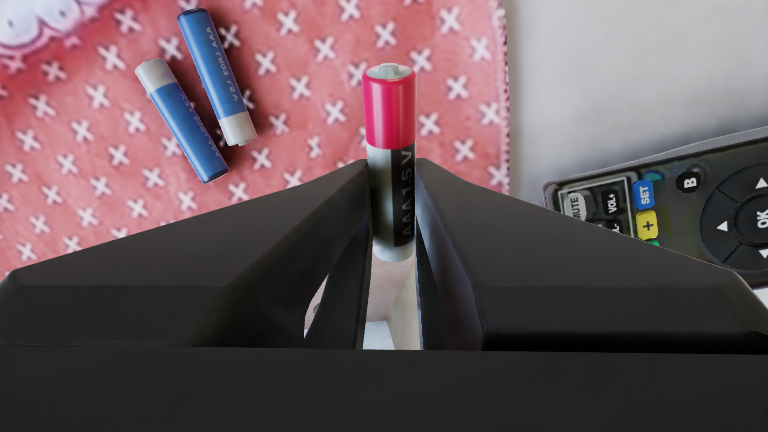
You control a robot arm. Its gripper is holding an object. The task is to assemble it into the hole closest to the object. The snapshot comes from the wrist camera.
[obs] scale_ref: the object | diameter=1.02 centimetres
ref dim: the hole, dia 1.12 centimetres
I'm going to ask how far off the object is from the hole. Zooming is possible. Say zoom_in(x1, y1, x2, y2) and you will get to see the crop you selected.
zoom_in(280, 70, 540, 330)
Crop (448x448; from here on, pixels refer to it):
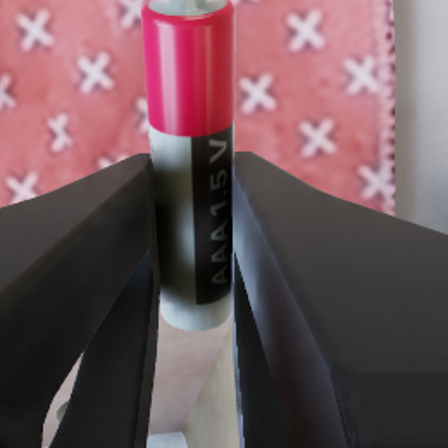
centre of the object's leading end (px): (197, 310)
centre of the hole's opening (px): (94, 403)
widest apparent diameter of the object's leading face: 73 px
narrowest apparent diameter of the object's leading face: 47 px
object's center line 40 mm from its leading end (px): (188, 31)
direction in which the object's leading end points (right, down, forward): [0.04, 0.82, 0.58]
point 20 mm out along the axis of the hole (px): (52, 271)
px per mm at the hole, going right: 7.2
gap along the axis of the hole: 8.7 mm
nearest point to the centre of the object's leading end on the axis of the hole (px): (76, 347)
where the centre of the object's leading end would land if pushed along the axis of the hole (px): (212, 365)
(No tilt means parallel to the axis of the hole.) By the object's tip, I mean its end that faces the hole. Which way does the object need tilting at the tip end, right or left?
Right
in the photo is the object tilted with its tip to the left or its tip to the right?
left
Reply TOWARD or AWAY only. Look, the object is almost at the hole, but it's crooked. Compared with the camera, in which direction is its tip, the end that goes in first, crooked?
AWAY
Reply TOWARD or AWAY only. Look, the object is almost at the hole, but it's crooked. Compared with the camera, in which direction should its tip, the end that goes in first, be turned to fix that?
TOWARD
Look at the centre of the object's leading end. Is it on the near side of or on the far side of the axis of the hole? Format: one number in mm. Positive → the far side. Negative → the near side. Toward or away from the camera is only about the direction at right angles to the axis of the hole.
0.4
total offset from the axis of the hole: 17.5 mm
